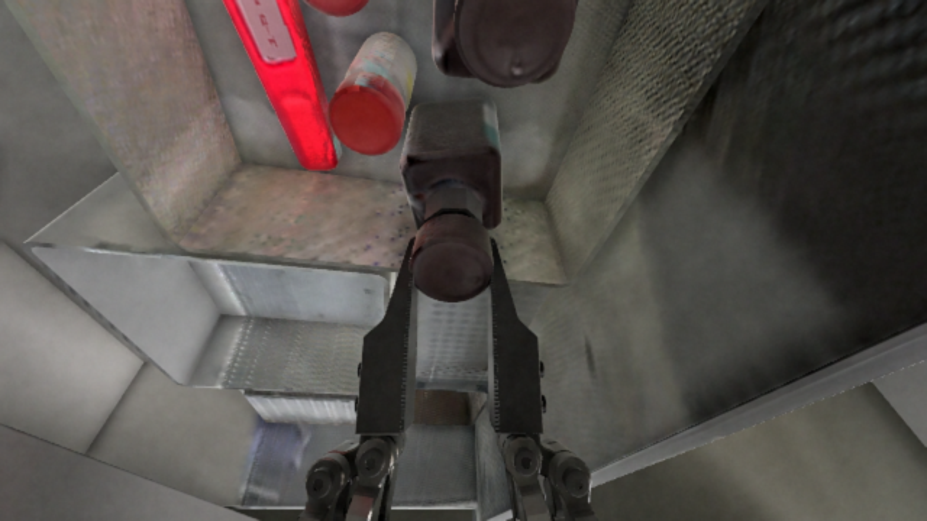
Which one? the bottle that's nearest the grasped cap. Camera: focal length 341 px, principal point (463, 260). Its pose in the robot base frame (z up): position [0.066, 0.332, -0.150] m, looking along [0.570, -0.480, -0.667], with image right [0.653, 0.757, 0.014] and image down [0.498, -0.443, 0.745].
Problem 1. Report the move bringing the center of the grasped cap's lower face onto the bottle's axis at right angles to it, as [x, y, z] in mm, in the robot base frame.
[-0.2, -0.1, 0.0]

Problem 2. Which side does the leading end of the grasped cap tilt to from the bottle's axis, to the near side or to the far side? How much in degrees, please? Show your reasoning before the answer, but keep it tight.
If it were straight, the grasped cap would be seen about 46° from end-on
It's seen about 36° from end-on
Its rear end leans 46 - 36 = 10° to the near side, so its leading end points to the far side
=> 10° to the far side

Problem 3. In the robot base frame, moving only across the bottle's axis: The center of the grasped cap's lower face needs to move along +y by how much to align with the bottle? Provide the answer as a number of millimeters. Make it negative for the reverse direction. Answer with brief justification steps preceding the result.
Move right ≈ -0.2 mm, along [0.67, 0.74, 0.00]
Move to the far side ≈ -0.1 mm, along [0.74, -0.67, 0.00]
y: -0.2 × 0.74 + -0.1 × -0.67 = -0.1 mm
=> -0.1

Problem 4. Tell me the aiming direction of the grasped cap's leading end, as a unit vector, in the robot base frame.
[0.14, -0.10, -0.99]

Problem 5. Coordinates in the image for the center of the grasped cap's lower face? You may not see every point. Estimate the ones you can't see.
(453, 246)

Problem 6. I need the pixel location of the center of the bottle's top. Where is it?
(453, 230)

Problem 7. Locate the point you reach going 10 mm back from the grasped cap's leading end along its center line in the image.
(452, 264)

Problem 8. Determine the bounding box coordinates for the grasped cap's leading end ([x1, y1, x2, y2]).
[414, 212, 492, 275]

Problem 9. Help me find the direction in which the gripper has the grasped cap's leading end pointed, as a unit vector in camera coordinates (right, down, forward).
[0.01, -0.62, 0.78]

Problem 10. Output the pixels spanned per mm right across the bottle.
2.7

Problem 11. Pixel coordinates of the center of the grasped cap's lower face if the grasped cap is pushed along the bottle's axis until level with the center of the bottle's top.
(453, 230)

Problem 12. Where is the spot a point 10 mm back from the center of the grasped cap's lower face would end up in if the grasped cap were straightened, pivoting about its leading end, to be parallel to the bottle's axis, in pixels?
(453, 268)
